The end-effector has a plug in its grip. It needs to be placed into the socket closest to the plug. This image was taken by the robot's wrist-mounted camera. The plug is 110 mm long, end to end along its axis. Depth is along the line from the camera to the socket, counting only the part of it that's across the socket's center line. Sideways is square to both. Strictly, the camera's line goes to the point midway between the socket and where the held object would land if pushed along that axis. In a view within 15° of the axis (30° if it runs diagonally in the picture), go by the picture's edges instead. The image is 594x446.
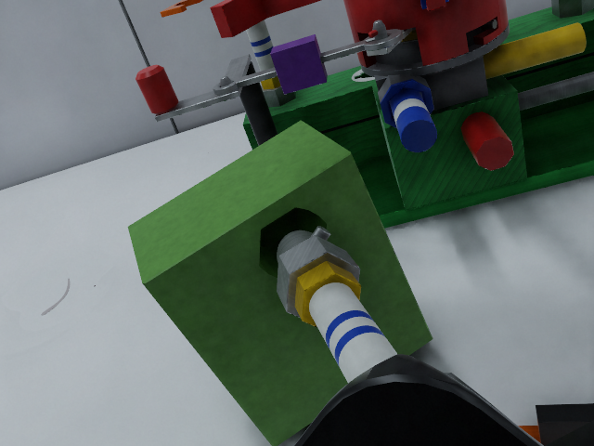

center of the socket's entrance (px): (293, 244)
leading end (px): (297, 249)
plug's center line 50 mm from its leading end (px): (350, 332)
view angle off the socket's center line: 33°
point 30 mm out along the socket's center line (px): (329, 287)
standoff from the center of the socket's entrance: 3.2 mm
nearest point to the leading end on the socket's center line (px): (296, 248)
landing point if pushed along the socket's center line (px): (294, 245)
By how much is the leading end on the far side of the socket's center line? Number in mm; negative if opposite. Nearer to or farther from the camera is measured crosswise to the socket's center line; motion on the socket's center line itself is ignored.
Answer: 0.3
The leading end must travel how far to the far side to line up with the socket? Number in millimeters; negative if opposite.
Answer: -0.3
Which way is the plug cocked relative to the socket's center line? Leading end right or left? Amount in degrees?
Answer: right, 4°
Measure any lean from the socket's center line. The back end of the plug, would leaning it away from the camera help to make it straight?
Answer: Yes
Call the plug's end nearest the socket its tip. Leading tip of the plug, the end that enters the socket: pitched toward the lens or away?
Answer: Away
